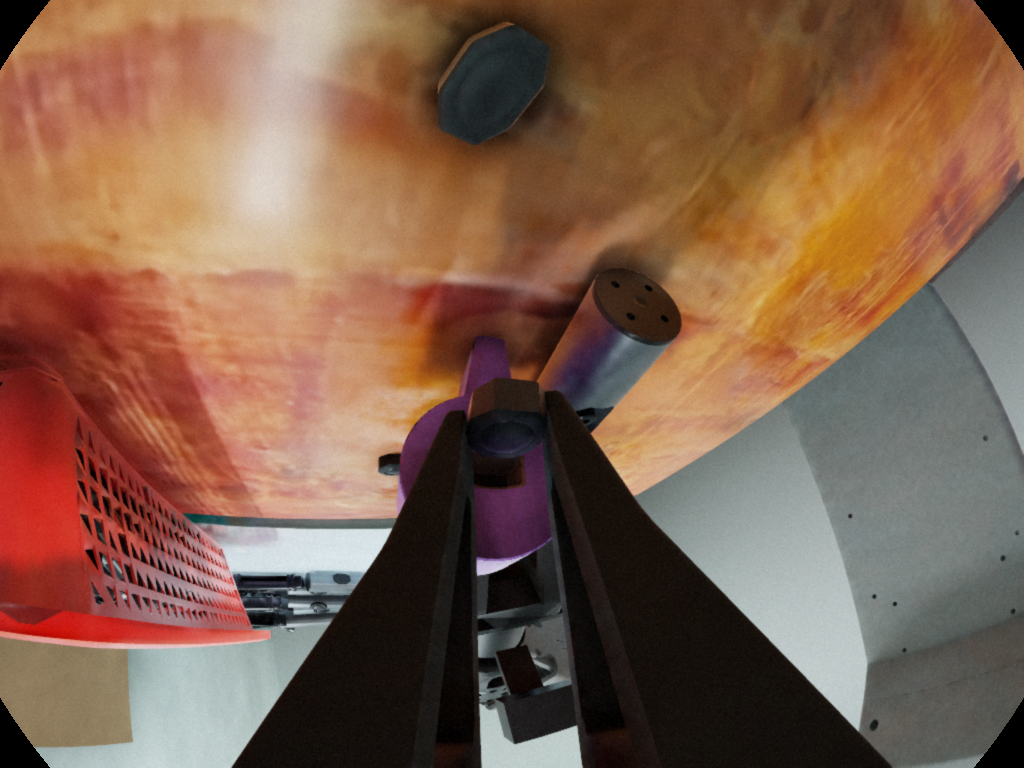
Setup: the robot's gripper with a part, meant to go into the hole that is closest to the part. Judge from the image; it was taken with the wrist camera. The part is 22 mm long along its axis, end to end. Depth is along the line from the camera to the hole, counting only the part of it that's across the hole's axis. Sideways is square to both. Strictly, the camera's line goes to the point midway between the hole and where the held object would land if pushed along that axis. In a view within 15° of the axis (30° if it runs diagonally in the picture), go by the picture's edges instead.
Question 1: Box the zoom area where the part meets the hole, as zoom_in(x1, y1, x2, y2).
zoom_in(410, 370, 560, 520)
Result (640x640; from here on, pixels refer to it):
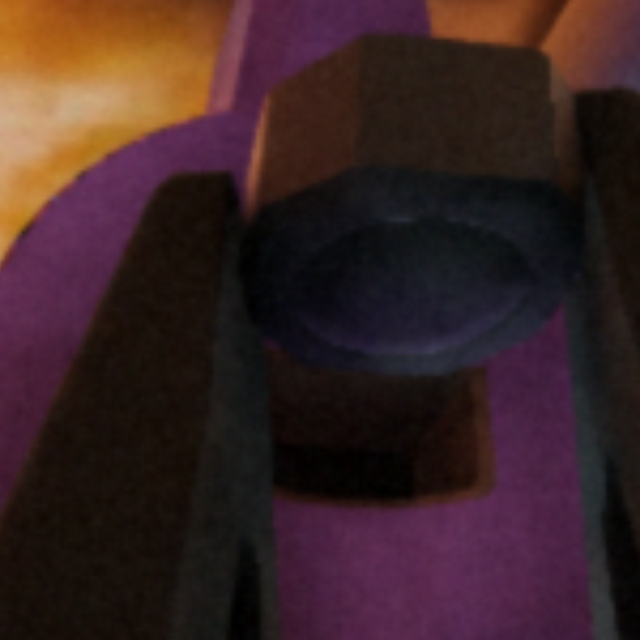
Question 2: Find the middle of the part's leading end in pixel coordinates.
[370, 314]
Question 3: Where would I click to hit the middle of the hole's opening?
[346, 430]
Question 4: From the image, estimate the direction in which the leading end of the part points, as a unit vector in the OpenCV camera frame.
[-0.19, 0.48, 0.86]
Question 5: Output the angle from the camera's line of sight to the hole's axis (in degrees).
25.1
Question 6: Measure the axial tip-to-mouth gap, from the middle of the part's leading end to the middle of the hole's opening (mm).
14
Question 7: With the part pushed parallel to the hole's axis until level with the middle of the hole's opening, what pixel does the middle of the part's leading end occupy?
[311, 418]
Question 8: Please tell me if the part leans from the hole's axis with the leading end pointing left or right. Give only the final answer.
right
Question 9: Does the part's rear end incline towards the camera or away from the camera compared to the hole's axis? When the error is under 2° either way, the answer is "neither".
towards
